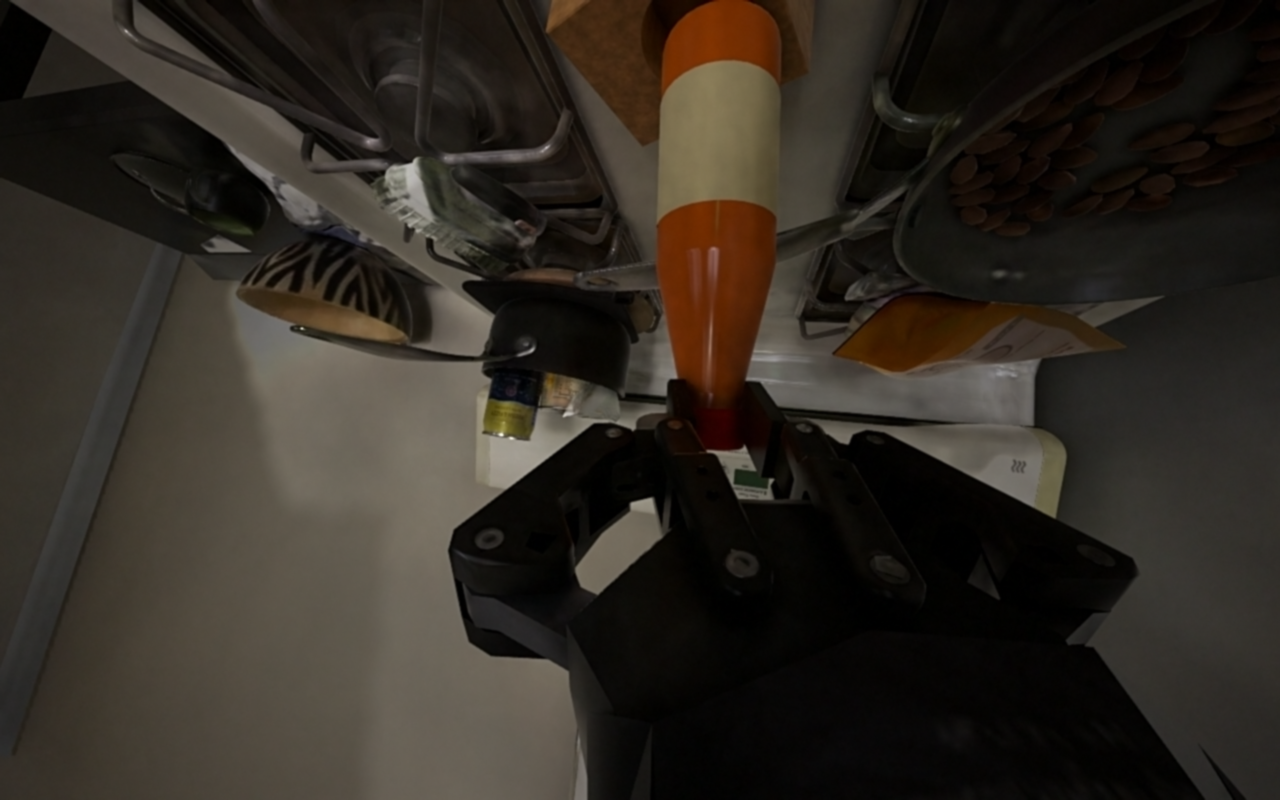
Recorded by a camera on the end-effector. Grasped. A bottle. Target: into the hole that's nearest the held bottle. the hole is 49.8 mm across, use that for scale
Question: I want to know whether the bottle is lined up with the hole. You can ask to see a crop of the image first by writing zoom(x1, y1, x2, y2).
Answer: zoom(480, 0, 1100, 620)
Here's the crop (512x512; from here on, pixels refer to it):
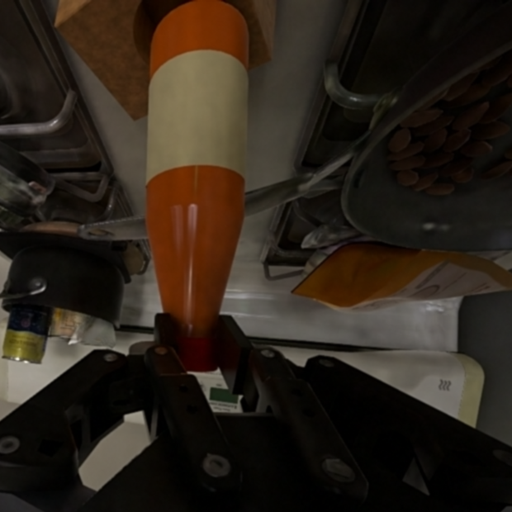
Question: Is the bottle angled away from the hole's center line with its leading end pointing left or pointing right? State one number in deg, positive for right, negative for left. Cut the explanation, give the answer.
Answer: -6
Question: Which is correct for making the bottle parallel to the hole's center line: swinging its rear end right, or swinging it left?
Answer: Left
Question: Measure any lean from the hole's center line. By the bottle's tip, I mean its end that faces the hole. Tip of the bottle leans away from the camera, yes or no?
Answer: No
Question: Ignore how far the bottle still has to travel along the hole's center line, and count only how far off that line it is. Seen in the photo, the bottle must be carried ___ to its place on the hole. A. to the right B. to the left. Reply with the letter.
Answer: B
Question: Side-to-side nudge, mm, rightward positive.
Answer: -9.1 mm
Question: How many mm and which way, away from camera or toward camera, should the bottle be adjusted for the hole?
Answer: 1.1 mm away from the camera.
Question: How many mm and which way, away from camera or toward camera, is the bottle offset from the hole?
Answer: 1.1 mm toward the camera.
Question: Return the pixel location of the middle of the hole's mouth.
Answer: (181, 35)
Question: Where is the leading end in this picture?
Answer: (198, 41)
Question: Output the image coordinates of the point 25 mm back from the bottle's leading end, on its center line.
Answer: (197, 90)
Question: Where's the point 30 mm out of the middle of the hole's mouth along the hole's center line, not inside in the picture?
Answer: (174, 85)
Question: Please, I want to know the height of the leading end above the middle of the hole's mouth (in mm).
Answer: 4.0
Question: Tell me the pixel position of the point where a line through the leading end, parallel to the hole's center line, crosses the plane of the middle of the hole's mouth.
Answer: (199, 34)
